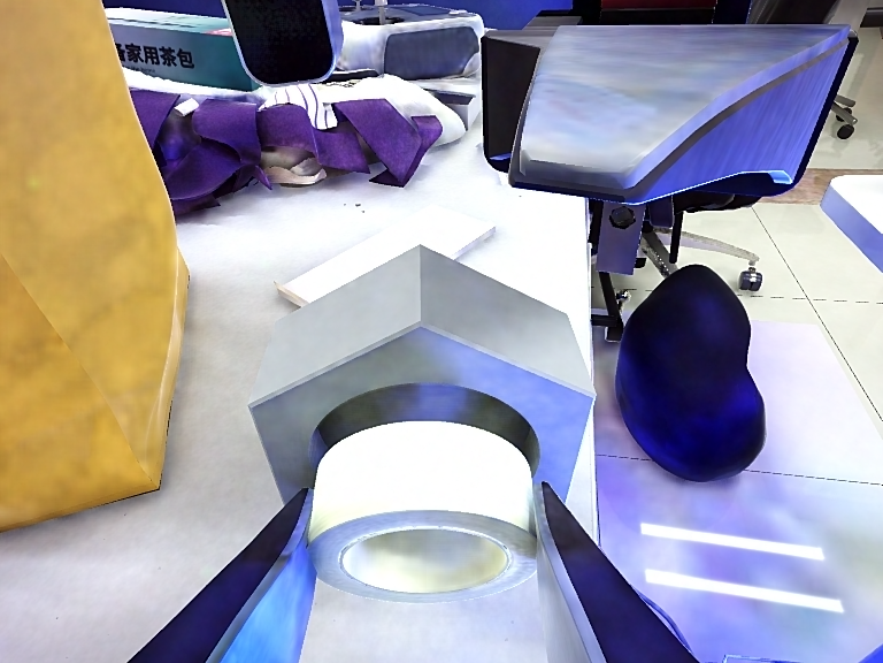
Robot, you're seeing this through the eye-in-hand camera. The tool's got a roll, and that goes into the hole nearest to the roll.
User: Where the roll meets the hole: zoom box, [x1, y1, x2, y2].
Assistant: [150, 193, 620, 663]
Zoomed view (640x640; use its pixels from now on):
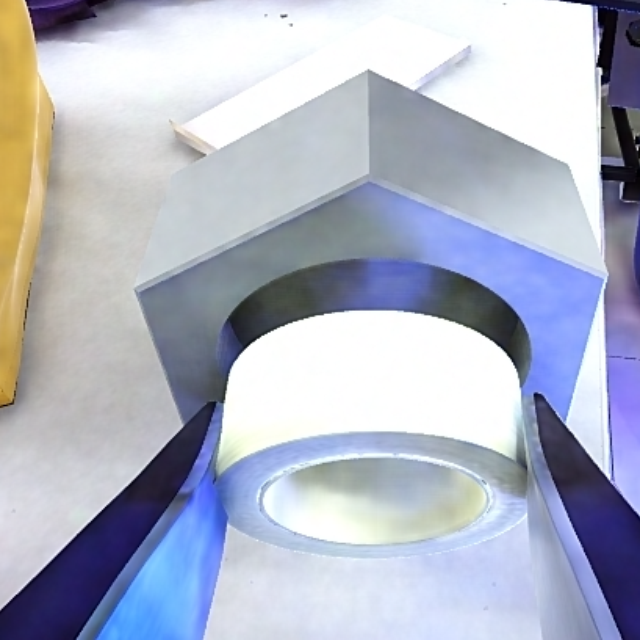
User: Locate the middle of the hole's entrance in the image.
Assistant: (376, 367)
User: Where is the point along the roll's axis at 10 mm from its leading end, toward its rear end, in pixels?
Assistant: (375, 453)
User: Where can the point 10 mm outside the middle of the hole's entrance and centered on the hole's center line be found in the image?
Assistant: (376, 422)
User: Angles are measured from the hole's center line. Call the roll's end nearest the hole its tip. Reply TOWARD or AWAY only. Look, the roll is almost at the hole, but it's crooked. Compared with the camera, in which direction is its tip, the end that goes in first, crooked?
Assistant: TOWARD
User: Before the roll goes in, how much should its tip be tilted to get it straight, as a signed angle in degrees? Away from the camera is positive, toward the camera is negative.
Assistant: +5°
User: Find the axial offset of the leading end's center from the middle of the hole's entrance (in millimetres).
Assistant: 4
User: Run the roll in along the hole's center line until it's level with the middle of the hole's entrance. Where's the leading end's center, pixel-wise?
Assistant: (374, 370)
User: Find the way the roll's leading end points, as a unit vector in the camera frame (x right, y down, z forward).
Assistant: [-0.03, -0.70, 0.71]
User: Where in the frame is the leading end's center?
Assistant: (375, 392)
